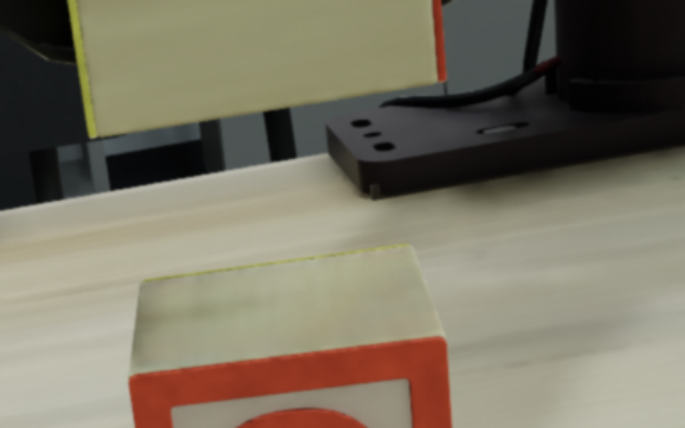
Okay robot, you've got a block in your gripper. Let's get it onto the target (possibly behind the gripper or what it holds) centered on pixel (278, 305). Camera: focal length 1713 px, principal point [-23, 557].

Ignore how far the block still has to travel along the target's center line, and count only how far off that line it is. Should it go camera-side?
No.

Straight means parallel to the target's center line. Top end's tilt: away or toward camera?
away

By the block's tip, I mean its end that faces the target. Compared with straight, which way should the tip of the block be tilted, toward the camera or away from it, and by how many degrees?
Away from the camera, 2.6°

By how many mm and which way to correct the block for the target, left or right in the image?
1 mm left

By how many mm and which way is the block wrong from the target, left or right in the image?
1 mm right

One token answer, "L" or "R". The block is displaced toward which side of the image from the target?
R
